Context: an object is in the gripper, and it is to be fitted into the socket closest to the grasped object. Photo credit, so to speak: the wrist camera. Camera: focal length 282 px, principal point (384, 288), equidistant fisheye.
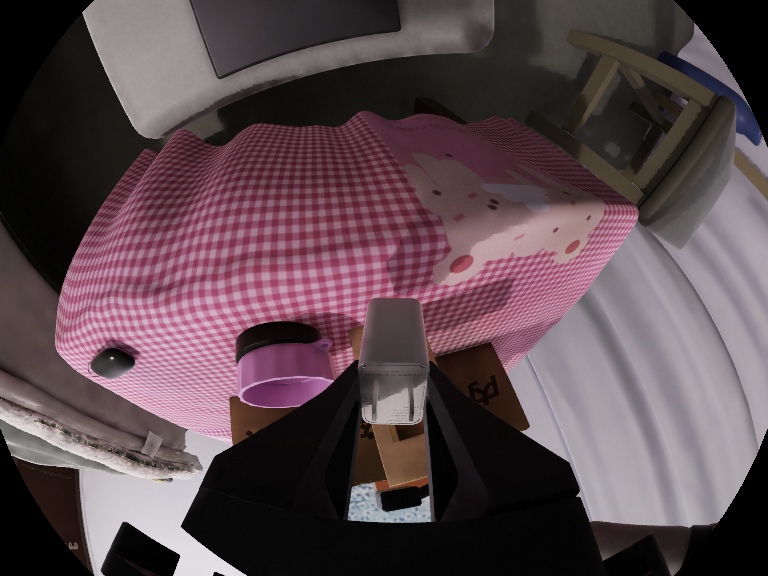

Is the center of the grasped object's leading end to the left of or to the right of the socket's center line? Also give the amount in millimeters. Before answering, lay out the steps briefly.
Leading end at (392, 388), socket at (405, 399)
Gap along the axis ≈ 30.5 mm
Pushed straight in, it lands at (402, 398)
Its miss has a component of 2.7 px left
Scale that way ≈ 1.66 px/mm
Offset = 2.7 / 1.66 = 1.6 mm
Answer: 1.6 mm left
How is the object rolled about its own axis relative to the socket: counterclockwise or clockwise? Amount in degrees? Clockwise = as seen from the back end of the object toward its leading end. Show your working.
Across its leading end, its midline runs from (369, 387) to (415, 388)
Matched to the socket, that would run from (370, 392) to (414, 384)
So it's rolled about 15° clockwise
Answer: 15° clockwise
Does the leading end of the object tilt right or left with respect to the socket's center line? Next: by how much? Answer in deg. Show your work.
Leading end at (392, 388)
30 mm back along its center line: (394, 343)
If it were straight, that would be at (378, 373)
The difference has a component of 13.8 px right
At about 2.37 px/mm, that's 13.8 / 2.37 = 5.8 mm
Its back end leans asin(5.8 / 30) = 11° that way, so its leading end points left
Answer: 11° left
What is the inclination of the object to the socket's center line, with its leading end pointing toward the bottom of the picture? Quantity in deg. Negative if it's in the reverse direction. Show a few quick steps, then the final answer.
Leading end at (392, 388)
30 mm back along its center line: (394, 343)
If it were straight, that would be at (378, 373)
The difference has a component of 31.3 px toward the top of the picture
At about 2.27 px/mm, that's 31.3 / 2.27 = 13.8 mm
Its back end leans asin(13.8 / 30) = 27° that way, so its leading end points toward the bottom of the picture
Answer: +27
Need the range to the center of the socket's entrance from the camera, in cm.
17.2 cm
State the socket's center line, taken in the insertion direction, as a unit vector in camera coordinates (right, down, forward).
[0.22, 0.53, 0.82]
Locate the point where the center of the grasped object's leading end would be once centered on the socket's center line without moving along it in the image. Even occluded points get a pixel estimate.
(396, 388)
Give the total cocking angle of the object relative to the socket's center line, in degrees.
30
